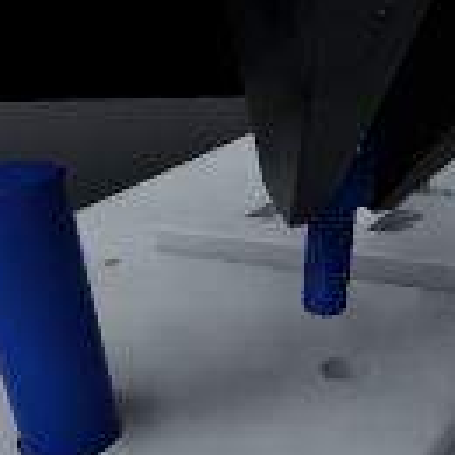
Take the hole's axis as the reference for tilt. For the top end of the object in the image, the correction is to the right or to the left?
left

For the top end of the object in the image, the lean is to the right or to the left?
right

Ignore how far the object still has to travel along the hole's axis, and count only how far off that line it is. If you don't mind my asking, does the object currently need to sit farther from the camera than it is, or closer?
closer

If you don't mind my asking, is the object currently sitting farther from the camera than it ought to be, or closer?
farther

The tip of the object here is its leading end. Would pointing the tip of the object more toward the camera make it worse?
No

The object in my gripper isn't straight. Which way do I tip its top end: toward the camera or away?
Away from the camera.

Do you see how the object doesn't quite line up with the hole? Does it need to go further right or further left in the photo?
It needs to go further right.

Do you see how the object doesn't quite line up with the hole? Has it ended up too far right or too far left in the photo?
It's ended up too far left.
